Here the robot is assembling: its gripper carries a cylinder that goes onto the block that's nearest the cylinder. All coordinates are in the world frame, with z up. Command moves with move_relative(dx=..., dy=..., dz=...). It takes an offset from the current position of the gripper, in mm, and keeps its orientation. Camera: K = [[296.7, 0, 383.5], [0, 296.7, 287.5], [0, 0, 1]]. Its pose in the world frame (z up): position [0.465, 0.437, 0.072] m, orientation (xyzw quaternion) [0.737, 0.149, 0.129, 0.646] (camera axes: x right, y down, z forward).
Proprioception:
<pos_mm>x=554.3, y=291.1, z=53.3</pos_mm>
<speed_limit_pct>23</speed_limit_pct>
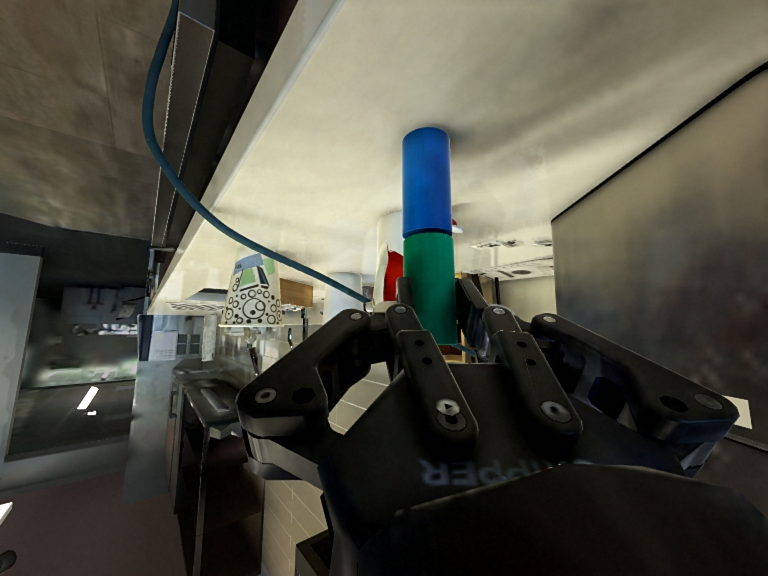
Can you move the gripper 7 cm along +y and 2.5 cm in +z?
move_relative(dx=0.0, dy=70.0, dz=25.0)
